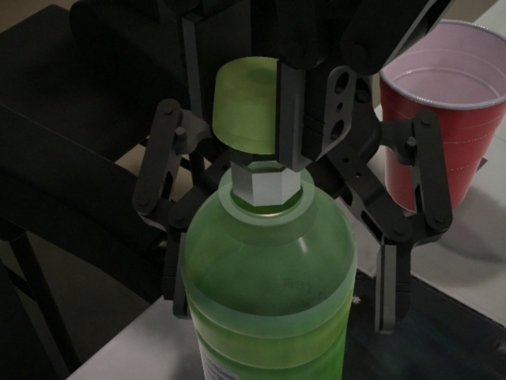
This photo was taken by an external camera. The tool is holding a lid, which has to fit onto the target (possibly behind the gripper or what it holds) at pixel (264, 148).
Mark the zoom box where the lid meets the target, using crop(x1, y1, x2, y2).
crop(170, 70, 310, 210)
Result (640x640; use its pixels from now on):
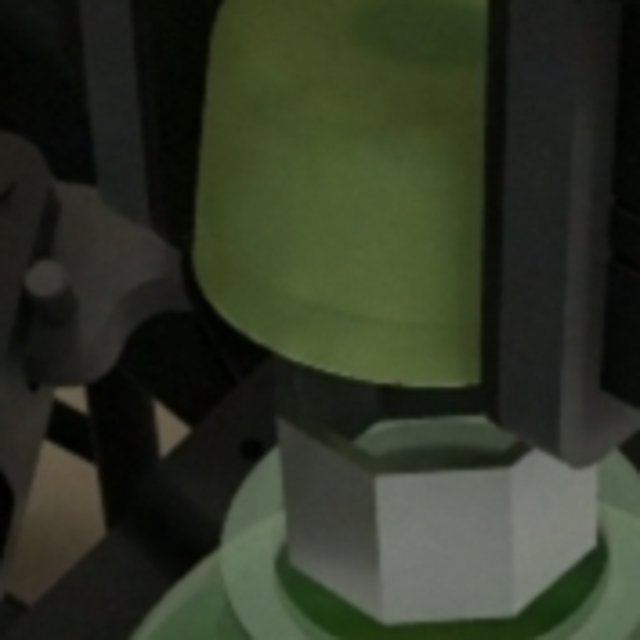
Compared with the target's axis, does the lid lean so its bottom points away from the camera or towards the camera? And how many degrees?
Towards, 8.8°
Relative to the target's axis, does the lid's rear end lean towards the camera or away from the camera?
Away
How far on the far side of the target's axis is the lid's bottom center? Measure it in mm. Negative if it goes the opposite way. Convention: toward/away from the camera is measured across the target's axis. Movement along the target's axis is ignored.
1
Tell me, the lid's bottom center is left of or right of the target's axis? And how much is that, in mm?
Left, 2 mm
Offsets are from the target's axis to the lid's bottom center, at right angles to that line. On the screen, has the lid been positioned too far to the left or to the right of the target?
It has been positioned too far to the left.
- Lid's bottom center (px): (405, 266)
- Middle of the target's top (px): (433, 360)
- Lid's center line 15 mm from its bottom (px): (426, 72)
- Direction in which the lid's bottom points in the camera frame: [-0.09, 0.80, 0.60]
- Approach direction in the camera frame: [0.04, 0.70, 0.72]
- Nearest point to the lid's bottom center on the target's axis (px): (430, 279)
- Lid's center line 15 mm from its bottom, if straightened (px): (397, 91)
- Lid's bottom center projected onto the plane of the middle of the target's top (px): (409, 347)
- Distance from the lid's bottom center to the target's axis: 2 mm
